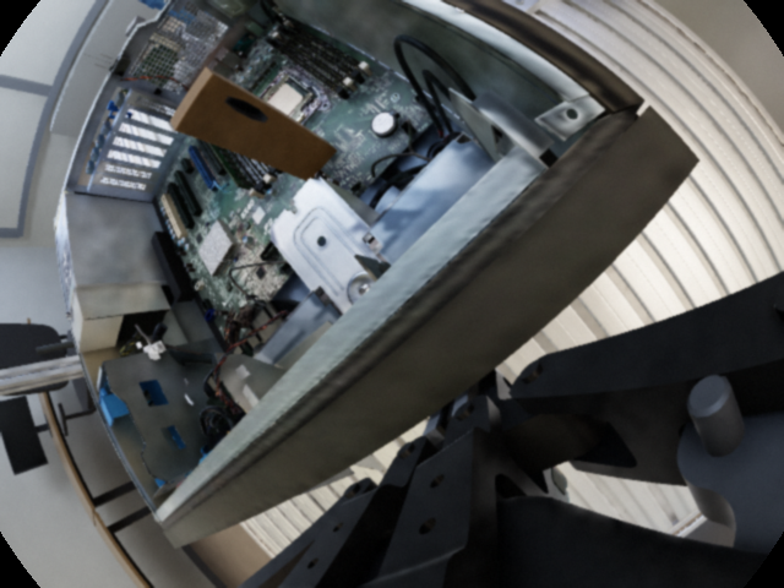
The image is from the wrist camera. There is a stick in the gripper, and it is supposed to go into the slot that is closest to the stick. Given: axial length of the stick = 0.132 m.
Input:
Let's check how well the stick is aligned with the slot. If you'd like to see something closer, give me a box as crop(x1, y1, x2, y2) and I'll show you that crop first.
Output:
crop(140, 50, 420, 330)
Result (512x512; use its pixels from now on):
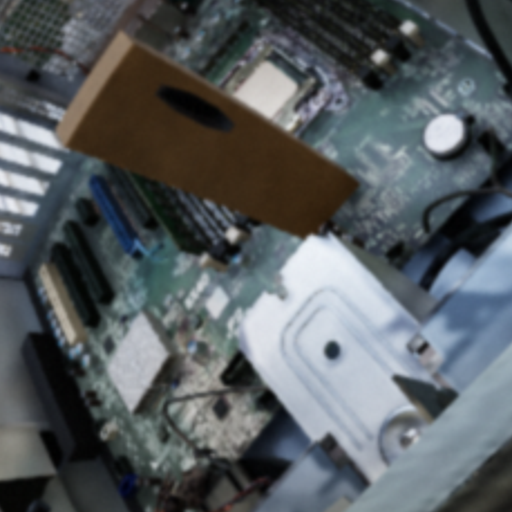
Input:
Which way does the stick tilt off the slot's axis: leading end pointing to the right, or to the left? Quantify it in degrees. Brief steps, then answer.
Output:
Leading end at [425, 384]
10 mm back along its center line: [451, 415]
If it were straight, that would be at [453, 415]
The difference has a component of 1.0 px to the left
At about 4.34 px/mm, that's 1.0 / 4.34 = 0.2 mm
Its back end leans asin(0.2 / 10) = 1° that way, so its leading end points to the right
So: 1 degree right
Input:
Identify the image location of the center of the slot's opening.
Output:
[197, 109]
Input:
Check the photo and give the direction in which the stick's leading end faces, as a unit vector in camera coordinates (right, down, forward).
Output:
[-0.61, -0.74, 0.29]
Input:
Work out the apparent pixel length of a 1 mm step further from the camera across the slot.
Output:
2.1
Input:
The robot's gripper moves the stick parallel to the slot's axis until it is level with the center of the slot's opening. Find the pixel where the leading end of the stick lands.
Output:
[189, 117]
